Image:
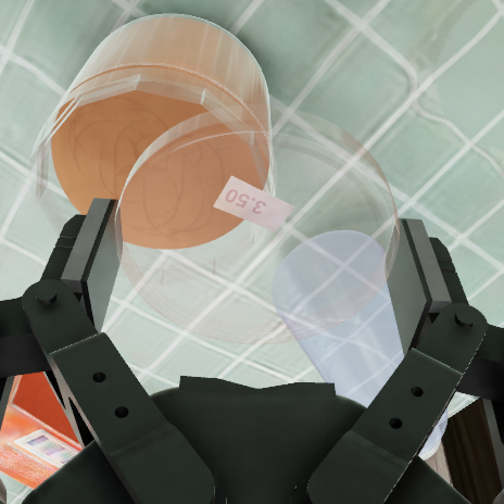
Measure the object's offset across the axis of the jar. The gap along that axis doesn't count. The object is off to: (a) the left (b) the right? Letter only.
b
